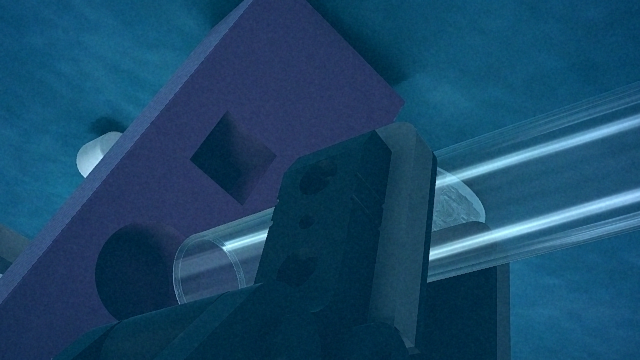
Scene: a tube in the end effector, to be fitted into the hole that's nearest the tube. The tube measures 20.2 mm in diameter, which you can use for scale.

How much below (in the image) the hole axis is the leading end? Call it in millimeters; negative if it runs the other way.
5.2
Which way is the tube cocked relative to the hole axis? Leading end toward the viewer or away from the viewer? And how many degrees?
Toward, 24 degrees
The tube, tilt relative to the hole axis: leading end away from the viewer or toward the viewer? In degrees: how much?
Toward, 24 degrees
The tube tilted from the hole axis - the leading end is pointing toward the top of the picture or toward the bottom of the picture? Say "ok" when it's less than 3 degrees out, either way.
ok
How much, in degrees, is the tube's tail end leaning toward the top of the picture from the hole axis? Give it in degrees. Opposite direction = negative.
1
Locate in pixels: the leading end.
(208, 283)
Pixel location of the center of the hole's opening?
(149, 274)
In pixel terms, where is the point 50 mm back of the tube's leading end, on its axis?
(436, 216)
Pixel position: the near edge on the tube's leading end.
(174, 294)
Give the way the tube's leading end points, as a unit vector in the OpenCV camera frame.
[-0.81, 0.29, 0.50]
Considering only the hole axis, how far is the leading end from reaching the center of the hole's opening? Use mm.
28.8 mm
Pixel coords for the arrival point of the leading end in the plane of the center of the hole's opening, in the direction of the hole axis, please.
(154, 297)
